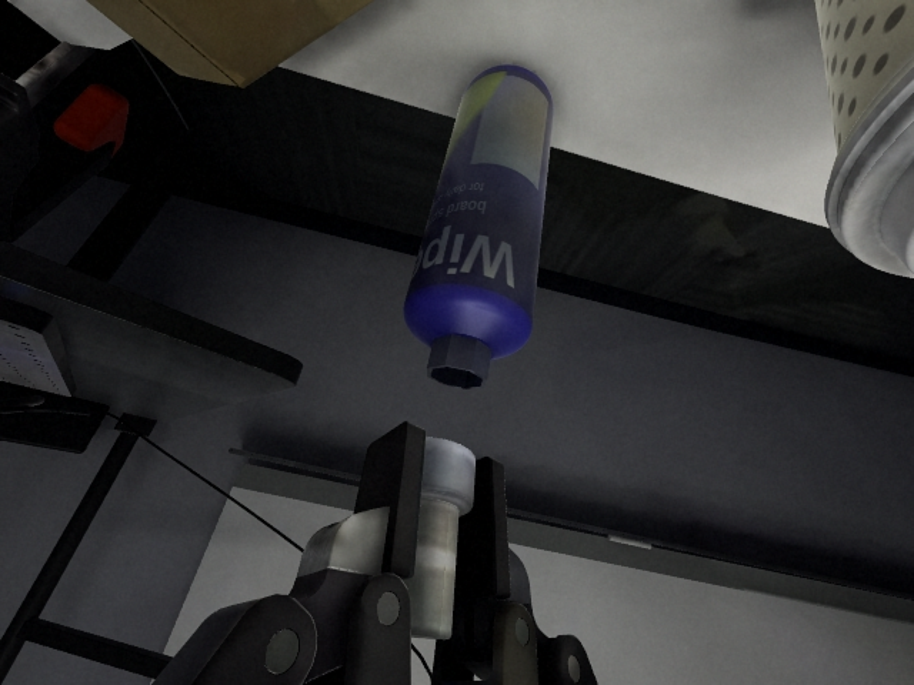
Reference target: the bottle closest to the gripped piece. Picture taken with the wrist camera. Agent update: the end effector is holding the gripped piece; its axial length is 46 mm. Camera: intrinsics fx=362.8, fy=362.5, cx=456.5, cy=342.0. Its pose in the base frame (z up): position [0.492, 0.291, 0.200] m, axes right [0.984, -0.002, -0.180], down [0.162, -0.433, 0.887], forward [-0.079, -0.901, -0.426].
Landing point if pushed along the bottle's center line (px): [448, 374]
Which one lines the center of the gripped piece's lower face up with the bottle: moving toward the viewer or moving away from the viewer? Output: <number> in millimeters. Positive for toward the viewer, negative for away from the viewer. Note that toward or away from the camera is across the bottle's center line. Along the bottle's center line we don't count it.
-2.2
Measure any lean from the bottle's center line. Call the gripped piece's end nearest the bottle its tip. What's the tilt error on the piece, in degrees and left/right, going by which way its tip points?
5° left
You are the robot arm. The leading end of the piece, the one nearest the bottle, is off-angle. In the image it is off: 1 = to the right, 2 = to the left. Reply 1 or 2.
2
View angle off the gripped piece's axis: 67°
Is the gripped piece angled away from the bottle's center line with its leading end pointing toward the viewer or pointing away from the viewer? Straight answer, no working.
Away
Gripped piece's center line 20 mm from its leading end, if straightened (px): [417, 524]
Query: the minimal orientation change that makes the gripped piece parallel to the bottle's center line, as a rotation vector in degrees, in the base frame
[15, -7, 0]
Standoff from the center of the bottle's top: 29.1 mm
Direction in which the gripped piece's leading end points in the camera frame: [0.06, -0.75, 0.65]
